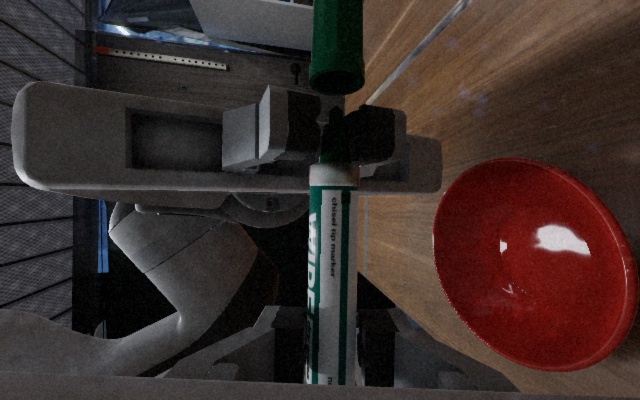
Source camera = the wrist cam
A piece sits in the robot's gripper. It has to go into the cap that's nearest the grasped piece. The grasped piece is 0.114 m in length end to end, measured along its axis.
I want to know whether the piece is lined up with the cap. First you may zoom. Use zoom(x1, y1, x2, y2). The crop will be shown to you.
zoom(260, 30, 410, 180)
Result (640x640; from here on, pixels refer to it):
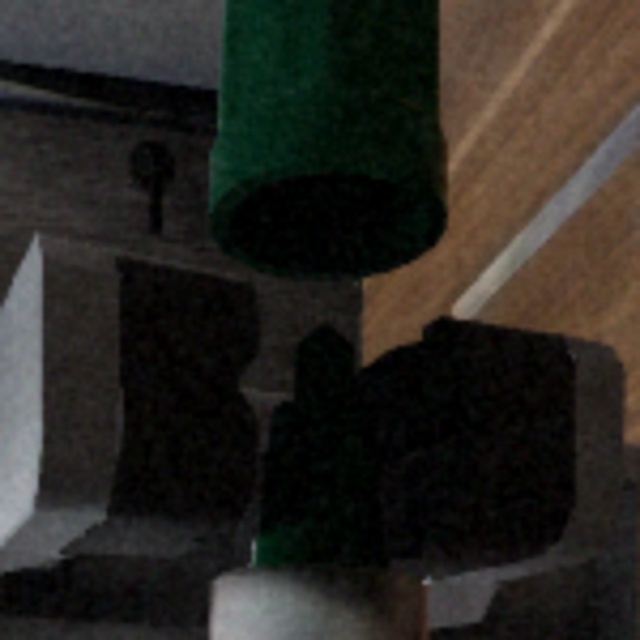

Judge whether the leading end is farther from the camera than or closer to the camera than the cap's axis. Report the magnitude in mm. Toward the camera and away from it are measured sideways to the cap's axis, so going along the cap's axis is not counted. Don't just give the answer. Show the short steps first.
Leading end at [324, 321], cap at [327, 228]
Gap along the axis ≈ 5.7 mm
Pushed straight in, it lands at [325, 249]
Its miss has a component of 21.1 px farther from the camera
Scale that way ≈ 6.44 px/mm
Offset = 21.1 / 6.44 = 3.3 mm
Answer: 3.3 mm farther

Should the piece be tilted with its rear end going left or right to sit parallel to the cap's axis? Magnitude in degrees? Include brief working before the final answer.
Leading end at [324, 321]
20 mm back along its center line: [319, 578]
If it were straight, that would be at [321, 577]
The difference has a component of 2.4 px left
At about 12.87 px/mm, that's 2.4 / 12.87 = 0.2 mm
Its rear end leans asin(0.2 / 20) = 1° that way, so its leading end points right
Answer: 1° right

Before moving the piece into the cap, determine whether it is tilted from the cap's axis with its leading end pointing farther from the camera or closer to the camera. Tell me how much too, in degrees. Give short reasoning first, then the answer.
If it were straight, the piece would be seen about 68° from end-on
It's seen about 69° from end-on
Its rear end leans 69 - 68 = 1° farther from the camera, so its leading end points closer to the camera
Answer: 1° closer

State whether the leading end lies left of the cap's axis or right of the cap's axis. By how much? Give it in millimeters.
0.1 mm left

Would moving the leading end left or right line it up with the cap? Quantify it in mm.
0.1 mm right
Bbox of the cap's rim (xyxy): [228, 172, 428, 273]
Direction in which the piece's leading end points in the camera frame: [0.02, -1.00, -0.02]
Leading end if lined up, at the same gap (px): [326, 303]
